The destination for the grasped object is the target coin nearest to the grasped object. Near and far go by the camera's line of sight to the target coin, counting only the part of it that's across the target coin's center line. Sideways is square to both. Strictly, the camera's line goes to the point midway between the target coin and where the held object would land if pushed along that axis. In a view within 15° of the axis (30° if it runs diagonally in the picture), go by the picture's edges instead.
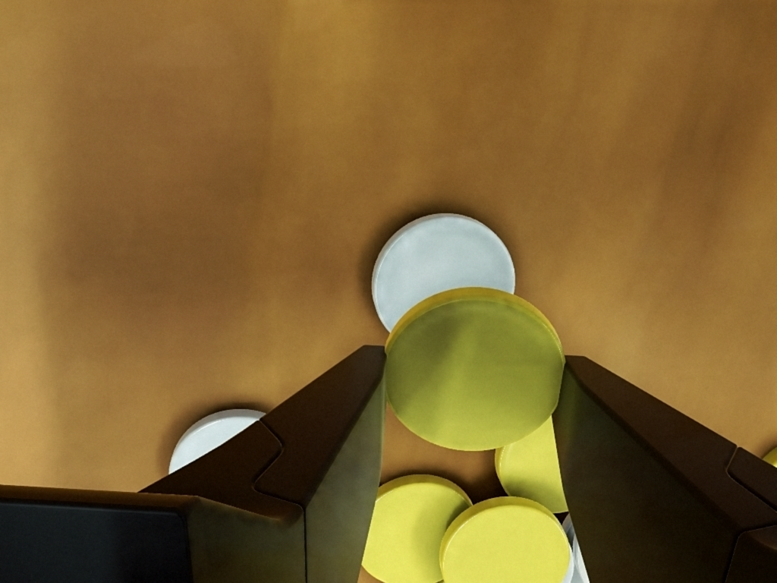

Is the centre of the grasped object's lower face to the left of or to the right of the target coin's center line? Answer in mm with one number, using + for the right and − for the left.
-3
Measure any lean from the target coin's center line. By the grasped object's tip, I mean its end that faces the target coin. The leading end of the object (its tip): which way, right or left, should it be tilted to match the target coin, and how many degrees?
Left, 13°
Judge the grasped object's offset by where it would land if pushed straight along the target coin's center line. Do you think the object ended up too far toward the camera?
No
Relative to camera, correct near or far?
Near
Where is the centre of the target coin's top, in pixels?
(445, 288)
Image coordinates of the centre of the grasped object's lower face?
(471, 366)
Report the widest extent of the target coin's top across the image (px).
145 px
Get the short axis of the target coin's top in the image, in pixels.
133 px
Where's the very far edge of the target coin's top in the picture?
(478, 344)
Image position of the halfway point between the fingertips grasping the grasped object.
(464, 381)
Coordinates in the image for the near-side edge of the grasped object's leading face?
(429, 295)
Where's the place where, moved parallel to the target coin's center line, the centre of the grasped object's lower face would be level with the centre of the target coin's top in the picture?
(438, 306)
